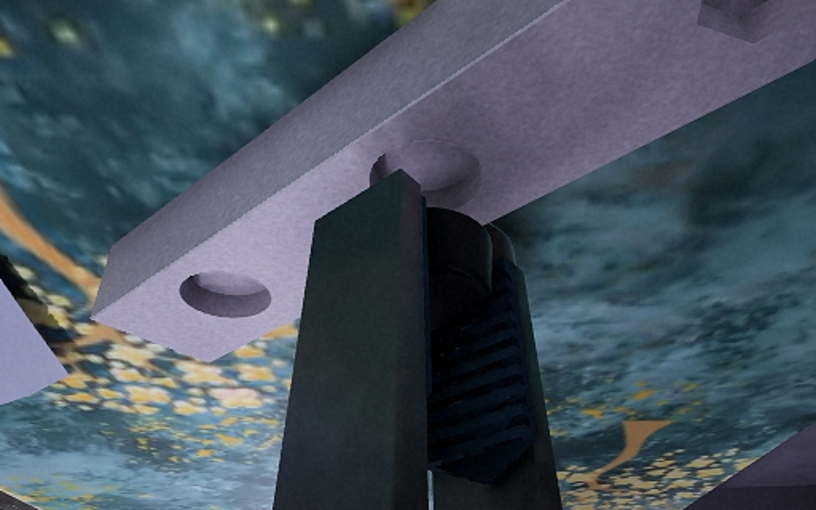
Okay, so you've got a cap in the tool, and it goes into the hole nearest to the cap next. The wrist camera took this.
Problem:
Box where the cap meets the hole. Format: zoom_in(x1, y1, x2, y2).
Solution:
zoom_in(310, 90, 550, 330)
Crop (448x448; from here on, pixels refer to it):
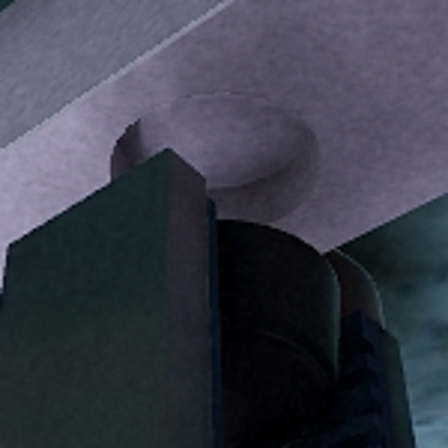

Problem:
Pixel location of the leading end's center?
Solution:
(223, 290)

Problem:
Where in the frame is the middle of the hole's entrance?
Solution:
(216, 169)

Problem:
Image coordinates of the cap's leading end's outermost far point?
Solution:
(227, 352)

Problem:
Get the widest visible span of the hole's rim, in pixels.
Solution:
213 px

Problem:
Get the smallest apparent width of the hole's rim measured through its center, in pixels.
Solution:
142 px

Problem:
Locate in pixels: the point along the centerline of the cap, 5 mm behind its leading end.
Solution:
(222, 326)

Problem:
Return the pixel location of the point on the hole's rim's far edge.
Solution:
(220, 235)

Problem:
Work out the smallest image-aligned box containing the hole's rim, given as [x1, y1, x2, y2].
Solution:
[109, 93, 322, 235]

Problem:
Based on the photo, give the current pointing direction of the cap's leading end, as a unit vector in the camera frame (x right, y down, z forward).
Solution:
[0.06, -0.82, 0.58]

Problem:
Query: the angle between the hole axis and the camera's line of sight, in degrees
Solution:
48°

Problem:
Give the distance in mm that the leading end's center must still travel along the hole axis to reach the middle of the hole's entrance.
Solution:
20.1 mm

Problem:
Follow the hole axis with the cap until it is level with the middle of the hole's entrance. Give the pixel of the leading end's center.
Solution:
(215, 158)

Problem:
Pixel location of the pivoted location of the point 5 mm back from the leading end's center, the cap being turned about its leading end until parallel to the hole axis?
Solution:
(225, 326)

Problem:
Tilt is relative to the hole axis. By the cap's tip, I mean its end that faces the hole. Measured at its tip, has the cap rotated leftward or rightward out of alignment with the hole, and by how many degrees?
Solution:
Rightward, 5°

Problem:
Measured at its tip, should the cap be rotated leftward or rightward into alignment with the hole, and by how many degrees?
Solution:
Leftward, 5°

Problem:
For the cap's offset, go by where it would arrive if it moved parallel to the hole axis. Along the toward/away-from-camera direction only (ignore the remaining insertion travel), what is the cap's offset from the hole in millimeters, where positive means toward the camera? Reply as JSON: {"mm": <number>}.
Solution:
{"mm": 2.0}

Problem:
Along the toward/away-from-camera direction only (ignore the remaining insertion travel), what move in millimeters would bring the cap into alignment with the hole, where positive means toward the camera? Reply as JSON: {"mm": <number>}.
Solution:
{"mm": -2.0}
